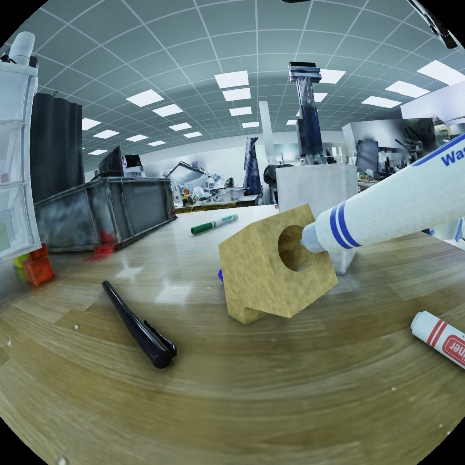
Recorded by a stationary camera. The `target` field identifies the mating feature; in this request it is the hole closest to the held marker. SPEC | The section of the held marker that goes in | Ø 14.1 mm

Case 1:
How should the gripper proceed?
Swing the held marker's rear end 3° away from the camera, pivoting on its leading end. Then push it straight in.
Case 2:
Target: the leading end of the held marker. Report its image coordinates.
(302, 242)
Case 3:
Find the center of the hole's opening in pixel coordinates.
(298, 248)
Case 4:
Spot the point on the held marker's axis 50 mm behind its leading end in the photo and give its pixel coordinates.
(417, 196)
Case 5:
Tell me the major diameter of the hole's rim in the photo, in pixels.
47 px
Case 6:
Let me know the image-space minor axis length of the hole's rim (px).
37 px
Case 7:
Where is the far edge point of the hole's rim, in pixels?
(314, 243)
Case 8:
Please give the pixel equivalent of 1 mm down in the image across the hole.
2.5
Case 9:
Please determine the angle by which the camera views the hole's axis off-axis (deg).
38°
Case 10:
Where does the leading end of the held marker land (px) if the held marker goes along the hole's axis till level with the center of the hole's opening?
(298, 243)
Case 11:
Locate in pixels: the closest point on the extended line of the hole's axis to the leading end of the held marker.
(301, 247)
